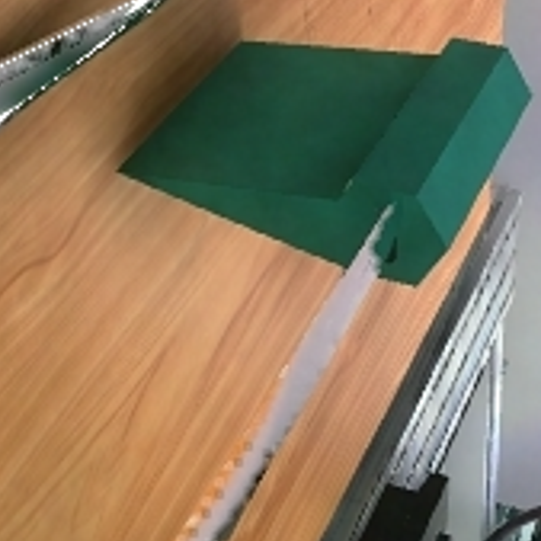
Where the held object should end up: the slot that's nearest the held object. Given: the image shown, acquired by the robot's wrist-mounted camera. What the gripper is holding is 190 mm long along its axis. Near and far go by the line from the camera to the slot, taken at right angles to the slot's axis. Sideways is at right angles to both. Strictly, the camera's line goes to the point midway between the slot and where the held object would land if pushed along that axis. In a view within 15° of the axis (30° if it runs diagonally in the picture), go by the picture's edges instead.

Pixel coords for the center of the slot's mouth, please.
(384, 235)
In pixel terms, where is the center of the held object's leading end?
(400, 209)
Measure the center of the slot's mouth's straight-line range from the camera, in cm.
24.9 cm
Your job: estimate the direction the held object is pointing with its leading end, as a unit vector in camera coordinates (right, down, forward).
[0.12, -0.29, 0.95]
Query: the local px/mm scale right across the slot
4.9
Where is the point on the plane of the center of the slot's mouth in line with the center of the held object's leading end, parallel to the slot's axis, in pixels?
(404, 204)
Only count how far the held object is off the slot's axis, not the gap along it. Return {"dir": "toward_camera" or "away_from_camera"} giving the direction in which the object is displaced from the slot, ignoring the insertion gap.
{"dir": "toward_camera"}
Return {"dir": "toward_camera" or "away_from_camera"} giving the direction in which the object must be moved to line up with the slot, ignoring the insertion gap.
{"dir": "away_from_camera"}
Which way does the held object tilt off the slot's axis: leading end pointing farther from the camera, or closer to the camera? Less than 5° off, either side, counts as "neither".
Farther
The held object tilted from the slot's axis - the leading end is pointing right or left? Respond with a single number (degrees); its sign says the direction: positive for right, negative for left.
-0.2
